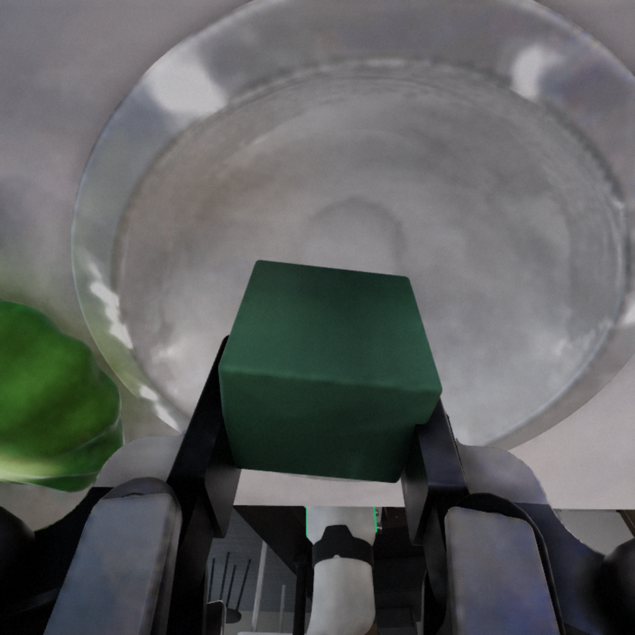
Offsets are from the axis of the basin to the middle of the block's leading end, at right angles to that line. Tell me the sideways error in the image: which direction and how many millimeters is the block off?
Left, 9.0 mm
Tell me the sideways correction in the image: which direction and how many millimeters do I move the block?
Right, 9.0 mm
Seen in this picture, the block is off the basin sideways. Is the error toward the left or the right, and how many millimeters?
Toward the left, 9.0 mm
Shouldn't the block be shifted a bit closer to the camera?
No
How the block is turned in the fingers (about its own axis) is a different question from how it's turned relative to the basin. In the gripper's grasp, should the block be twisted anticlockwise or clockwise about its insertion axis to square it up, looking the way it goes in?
Anticlockwise
